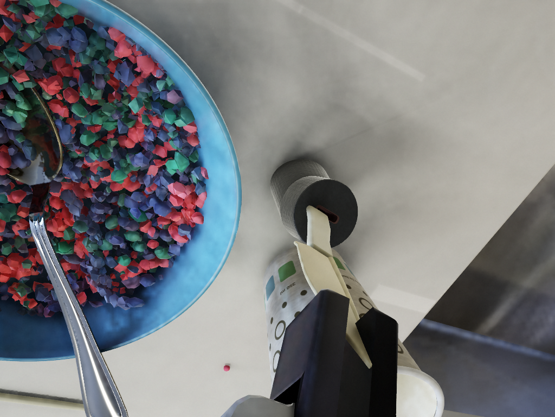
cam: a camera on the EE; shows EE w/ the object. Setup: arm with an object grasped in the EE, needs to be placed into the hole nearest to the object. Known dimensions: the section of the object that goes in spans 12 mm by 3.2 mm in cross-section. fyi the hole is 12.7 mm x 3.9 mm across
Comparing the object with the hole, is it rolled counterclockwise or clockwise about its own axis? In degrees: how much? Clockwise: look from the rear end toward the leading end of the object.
clockwise, 1°
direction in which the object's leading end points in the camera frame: [0.03, -0.18, 0.98]
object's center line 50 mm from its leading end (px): (323, 236)
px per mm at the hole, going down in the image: 2.0
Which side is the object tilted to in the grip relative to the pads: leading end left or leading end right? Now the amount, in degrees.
right, 4°
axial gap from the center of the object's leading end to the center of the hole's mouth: 2 mm
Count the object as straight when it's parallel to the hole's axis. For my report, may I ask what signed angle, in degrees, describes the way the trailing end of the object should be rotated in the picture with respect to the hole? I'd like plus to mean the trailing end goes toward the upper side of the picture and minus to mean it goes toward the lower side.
+9°
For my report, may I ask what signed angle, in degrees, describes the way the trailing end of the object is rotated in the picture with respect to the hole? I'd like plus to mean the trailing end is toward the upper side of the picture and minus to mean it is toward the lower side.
-9°
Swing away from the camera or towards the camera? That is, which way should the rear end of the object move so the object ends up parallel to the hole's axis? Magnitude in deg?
away, 19°
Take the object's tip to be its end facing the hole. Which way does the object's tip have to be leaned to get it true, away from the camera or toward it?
Toward
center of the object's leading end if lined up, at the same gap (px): (328, 215)
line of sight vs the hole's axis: 27°
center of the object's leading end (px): (316, 212)
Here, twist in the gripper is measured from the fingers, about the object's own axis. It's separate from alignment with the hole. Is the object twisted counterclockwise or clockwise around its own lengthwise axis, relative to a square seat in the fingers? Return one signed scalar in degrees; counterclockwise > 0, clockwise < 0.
-5
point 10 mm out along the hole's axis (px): (336, 217)
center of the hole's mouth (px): (327, 214)
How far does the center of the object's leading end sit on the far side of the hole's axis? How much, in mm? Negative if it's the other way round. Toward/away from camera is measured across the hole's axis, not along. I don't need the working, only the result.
-7
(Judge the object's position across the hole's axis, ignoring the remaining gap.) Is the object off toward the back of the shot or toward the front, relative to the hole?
Toward the front
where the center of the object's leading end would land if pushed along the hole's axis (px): (315, 211)
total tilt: 21°
